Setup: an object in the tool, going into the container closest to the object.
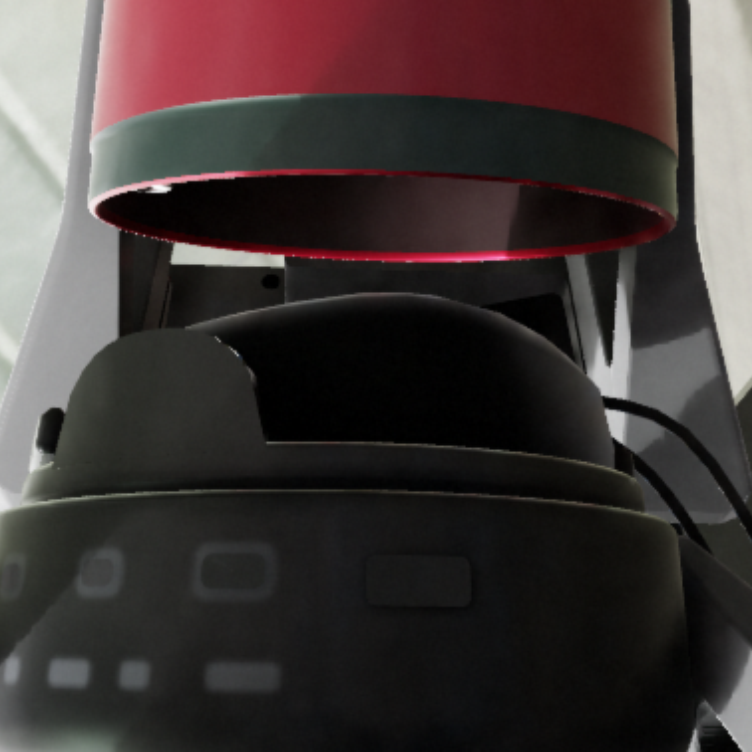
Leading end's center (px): x=374, y=328
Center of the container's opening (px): x=380, y=227
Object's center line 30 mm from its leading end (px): x=372, y=629
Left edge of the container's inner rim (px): x=106, y=219
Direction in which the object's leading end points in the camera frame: [0.01, -0.89, 0.46]
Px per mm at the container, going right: 8.7
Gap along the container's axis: 11.4 mm
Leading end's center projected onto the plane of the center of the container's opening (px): x=376, y=226

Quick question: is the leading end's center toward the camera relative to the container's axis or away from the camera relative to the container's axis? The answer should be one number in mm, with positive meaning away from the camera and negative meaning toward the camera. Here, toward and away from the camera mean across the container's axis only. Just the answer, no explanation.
-0.3

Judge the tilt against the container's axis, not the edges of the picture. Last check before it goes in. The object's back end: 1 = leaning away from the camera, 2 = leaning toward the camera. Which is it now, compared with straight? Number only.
2

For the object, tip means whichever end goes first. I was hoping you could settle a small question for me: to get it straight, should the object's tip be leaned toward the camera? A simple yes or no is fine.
Yes

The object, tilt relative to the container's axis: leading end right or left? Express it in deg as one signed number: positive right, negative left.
-1

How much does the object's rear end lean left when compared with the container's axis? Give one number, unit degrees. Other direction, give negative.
-1
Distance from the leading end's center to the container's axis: 0.6 mm
